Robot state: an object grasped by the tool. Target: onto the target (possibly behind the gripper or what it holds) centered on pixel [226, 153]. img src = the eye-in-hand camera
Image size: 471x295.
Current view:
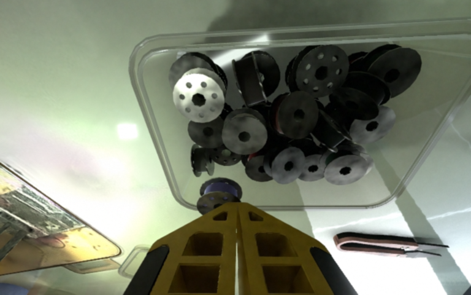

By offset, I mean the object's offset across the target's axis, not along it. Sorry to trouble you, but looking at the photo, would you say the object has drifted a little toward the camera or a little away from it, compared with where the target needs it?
away
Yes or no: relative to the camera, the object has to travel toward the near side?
Yes
